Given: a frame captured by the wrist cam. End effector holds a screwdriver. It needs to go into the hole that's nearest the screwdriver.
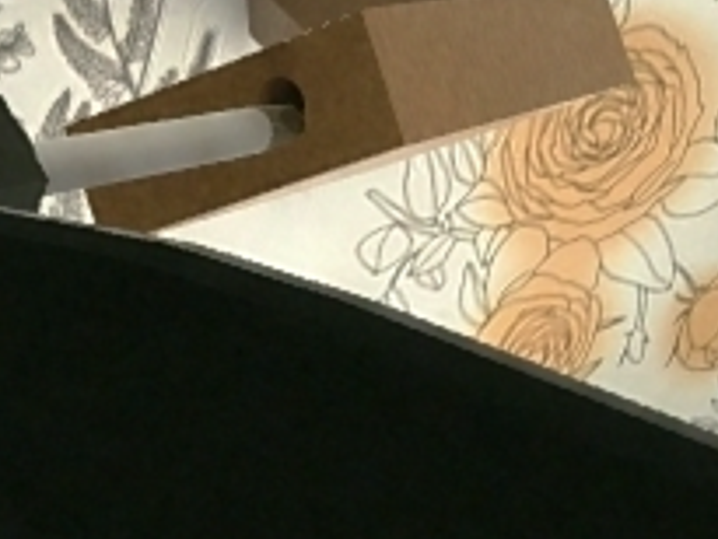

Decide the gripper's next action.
Move the screwdriver 2.0 mm toward the top of the picture and 3.6 mm away from the viewer. Then guide it straight in.
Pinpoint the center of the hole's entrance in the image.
(280, 103)
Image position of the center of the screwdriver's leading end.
(301, 121)
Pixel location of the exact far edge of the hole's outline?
(258, 108)
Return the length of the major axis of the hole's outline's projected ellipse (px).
54 px
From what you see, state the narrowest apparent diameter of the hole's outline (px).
46 px
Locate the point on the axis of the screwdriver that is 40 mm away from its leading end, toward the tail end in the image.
(27, 171)
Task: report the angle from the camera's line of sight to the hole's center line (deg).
31 deg
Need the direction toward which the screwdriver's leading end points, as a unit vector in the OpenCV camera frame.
[0.49, -0.08, 0.87]
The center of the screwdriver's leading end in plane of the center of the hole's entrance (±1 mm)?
no
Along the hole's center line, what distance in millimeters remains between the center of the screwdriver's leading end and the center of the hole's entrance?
3.2 mm
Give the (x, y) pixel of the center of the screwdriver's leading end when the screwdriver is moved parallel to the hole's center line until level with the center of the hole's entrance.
(318, 117)
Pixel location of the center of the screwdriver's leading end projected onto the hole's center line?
(262, 107)
